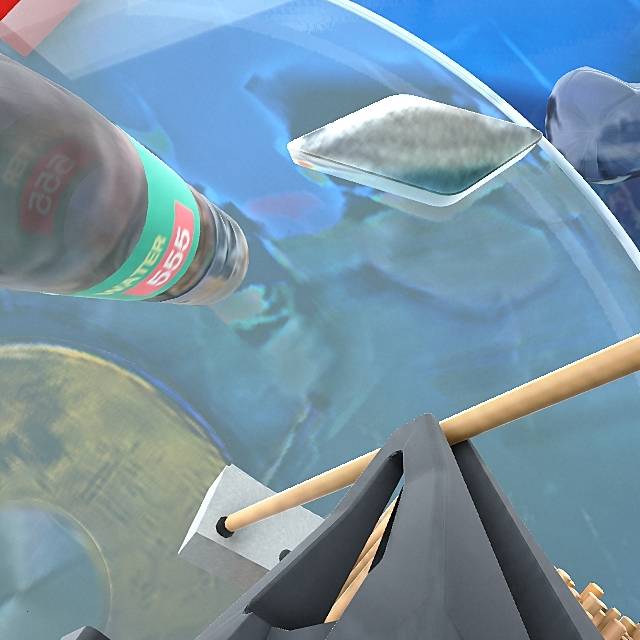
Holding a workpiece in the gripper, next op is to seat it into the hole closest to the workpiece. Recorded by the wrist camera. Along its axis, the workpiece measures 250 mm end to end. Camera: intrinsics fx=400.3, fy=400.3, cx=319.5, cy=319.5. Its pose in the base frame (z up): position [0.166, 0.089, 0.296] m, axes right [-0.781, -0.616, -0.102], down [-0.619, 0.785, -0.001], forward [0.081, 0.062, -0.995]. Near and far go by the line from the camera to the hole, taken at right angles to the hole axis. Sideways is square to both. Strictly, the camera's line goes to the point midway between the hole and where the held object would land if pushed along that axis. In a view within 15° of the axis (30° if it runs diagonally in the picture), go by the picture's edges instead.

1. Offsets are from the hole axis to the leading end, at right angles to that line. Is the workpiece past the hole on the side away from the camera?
Yes
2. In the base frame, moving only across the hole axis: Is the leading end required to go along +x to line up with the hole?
Yes
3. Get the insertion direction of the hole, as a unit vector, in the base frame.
[0.00, 0.90, -0.43]
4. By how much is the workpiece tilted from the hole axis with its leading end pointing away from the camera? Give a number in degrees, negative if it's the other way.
10
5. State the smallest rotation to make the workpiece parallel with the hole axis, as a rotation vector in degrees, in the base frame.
[11, 5, 10]
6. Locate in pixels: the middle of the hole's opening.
(225, 527)
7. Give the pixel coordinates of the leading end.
(231, 523)
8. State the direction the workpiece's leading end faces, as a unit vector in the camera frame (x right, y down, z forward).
[-0.58, 0.51, 0.64]
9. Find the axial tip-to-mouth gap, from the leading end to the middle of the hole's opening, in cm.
0.3
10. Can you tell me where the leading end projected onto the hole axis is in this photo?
(227, 524)
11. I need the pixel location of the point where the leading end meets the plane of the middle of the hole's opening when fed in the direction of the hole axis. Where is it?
(229, 525)
